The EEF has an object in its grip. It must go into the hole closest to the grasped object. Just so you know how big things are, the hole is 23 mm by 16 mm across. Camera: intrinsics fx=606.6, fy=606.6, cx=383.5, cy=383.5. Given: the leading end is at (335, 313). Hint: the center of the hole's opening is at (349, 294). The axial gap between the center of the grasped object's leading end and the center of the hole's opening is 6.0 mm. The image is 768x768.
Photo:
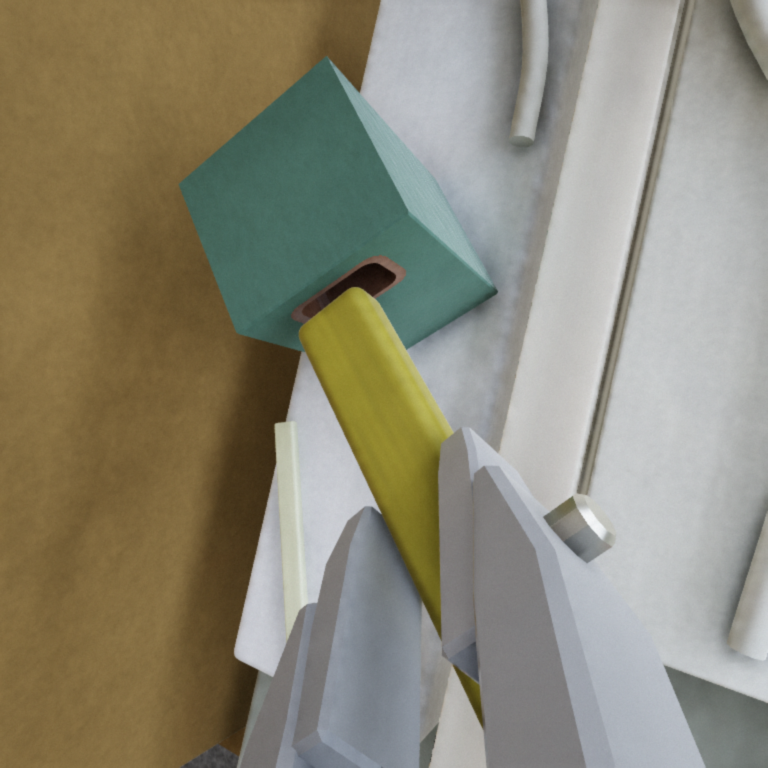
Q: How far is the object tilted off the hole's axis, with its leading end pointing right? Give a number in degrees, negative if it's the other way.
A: -2.8
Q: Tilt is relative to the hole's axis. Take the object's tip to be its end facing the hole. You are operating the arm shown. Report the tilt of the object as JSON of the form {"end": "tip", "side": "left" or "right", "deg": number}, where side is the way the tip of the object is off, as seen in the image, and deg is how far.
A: {"end": "tip", "side": "left", "deg": 2.8}
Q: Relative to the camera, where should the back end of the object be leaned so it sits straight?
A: Away from the camera
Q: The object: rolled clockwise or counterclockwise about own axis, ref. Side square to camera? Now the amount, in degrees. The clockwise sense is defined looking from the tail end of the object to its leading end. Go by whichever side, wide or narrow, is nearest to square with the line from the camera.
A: counterclockwise, 18.0 degrees
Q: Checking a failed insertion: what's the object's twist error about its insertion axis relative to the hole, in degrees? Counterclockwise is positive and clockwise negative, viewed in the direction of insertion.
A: -2.5°
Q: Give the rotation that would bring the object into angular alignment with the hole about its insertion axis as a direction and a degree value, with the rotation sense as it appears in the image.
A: anticlockwise 2.5 deg
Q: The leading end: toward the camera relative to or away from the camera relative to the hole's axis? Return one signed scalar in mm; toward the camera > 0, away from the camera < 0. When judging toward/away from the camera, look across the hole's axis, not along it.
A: +6.6
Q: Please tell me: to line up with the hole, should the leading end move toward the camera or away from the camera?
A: away
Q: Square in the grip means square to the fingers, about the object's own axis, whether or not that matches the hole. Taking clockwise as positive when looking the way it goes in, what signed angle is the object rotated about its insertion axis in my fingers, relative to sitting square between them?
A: 7.9°
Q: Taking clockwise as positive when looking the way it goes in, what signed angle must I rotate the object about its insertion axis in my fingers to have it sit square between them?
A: -7.9°
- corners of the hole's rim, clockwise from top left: (295, 312), (372, 259), (401, 277), (330, 325)
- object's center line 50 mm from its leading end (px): (432, 498)
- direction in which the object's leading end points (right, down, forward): [-0.41, -0.78, 0.48]
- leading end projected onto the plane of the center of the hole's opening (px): (325, 291)
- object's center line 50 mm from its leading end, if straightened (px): (425, 512)
